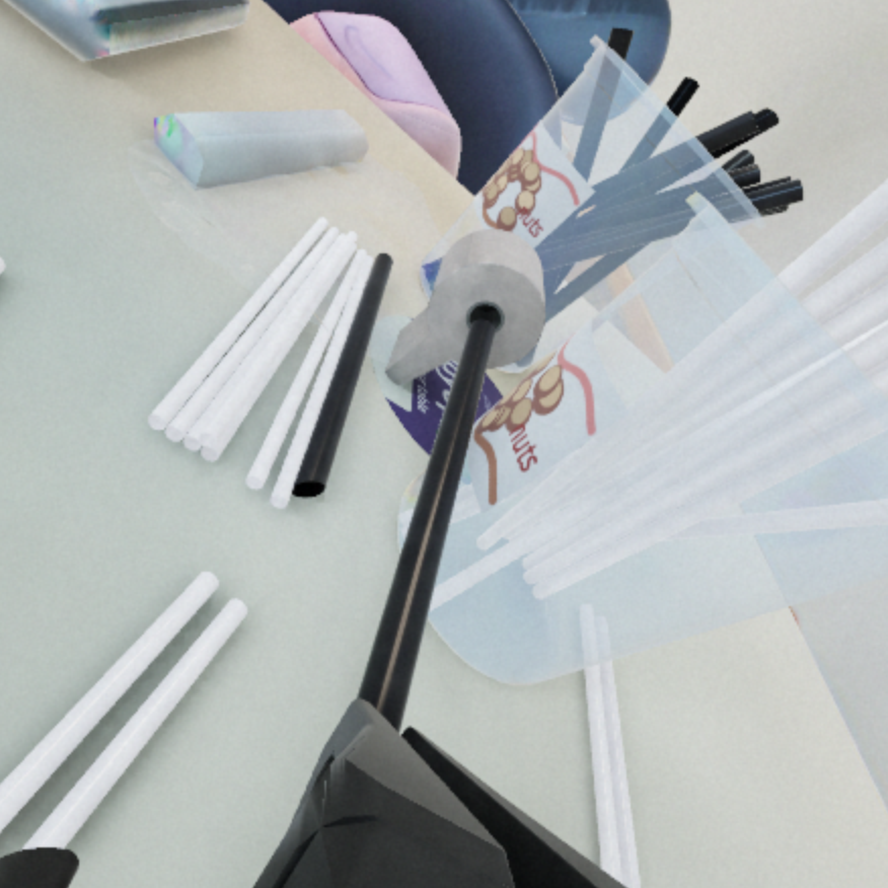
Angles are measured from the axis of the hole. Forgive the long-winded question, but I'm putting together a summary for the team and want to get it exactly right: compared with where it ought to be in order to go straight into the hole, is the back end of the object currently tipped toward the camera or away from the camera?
Away
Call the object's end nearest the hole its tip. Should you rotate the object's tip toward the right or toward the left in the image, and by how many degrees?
Toward the left, 4°
